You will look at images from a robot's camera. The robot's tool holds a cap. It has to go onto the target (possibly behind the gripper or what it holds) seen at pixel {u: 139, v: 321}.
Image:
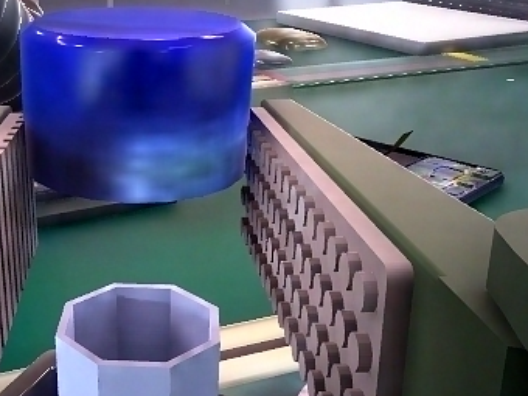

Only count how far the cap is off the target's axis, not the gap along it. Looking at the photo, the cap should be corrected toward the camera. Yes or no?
Yes

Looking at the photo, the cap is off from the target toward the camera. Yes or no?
No
